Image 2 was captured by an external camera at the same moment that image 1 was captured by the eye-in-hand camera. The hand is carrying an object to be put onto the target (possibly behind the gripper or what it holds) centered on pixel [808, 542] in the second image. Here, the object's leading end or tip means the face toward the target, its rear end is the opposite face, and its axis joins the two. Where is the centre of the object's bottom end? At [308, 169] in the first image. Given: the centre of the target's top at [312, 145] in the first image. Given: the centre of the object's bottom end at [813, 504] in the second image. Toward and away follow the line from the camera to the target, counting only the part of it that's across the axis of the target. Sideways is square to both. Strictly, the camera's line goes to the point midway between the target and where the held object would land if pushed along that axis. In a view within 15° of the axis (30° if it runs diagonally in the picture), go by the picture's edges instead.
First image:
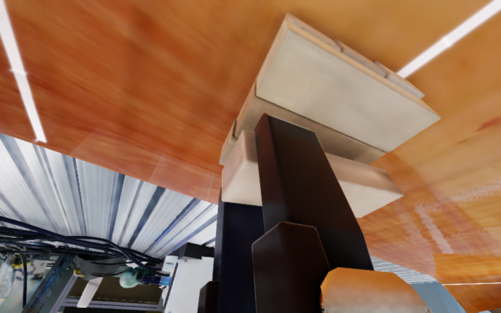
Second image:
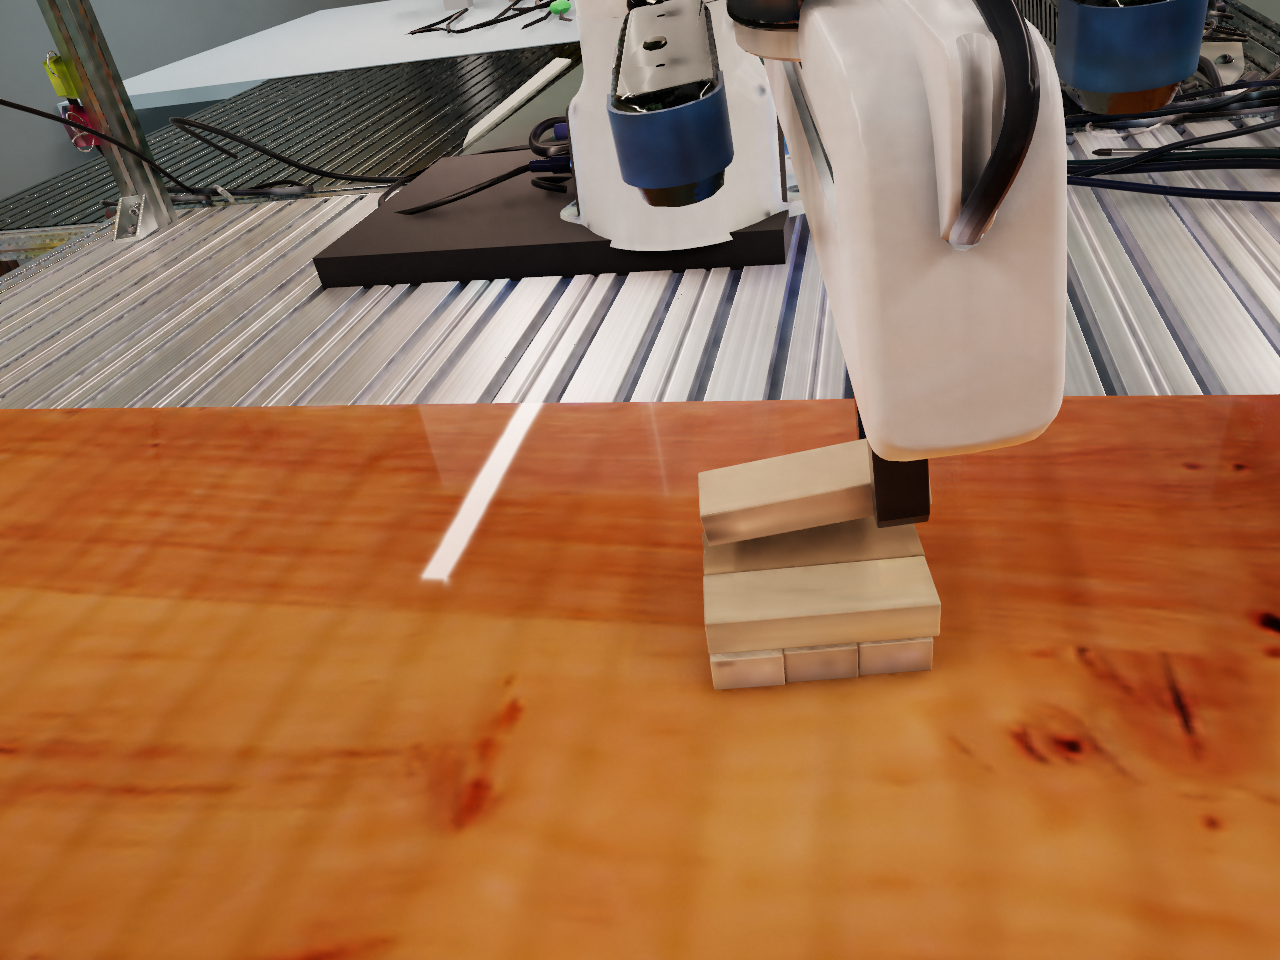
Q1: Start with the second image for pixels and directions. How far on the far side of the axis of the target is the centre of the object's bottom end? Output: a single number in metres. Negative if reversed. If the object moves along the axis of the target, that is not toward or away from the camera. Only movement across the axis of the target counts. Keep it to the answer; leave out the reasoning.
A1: 0.0034
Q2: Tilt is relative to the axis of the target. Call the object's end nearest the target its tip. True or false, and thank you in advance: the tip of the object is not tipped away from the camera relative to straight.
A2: False
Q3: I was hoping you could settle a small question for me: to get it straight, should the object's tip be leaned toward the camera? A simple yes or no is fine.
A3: Yes
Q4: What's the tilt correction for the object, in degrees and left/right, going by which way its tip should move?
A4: 7° left
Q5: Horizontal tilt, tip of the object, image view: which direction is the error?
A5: Right
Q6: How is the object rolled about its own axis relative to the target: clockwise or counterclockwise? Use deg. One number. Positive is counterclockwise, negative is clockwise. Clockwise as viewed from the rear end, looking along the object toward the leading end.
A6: 0
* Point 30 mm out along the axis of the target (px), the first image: [326, 199]
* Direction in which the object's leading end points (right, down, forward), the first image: [-0.10, -0.73, 0.67]
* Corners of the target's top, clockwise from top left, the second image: [701, 530], [911, 510], [926, 554], [702, 574]
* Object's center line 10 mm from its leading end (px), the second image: [809, 482]
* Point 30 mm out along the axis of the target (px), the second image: [805, 472]
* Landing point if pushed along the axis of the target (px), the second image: [815, 536]
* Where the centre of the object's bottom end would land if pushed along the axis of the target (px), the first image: [304, 147]
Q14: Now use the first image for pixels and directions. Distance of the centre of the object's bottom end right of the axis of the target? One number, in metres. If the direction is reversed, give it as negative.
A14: -0.0041
